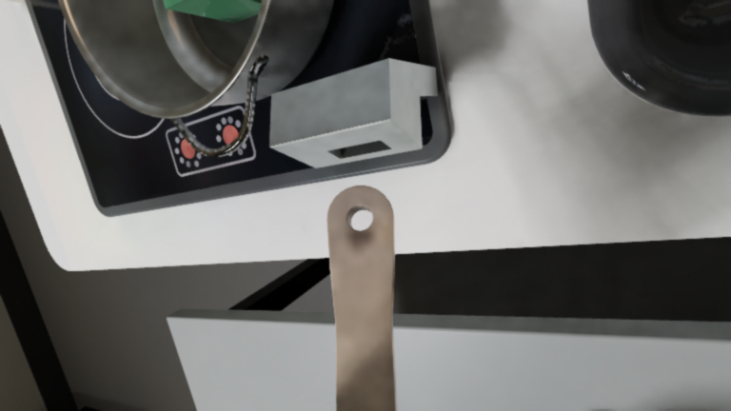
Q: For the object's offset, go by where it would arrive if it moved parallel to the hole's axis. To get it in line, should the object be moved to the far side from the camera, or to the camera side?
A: To the far side from the camera, 14 mm.
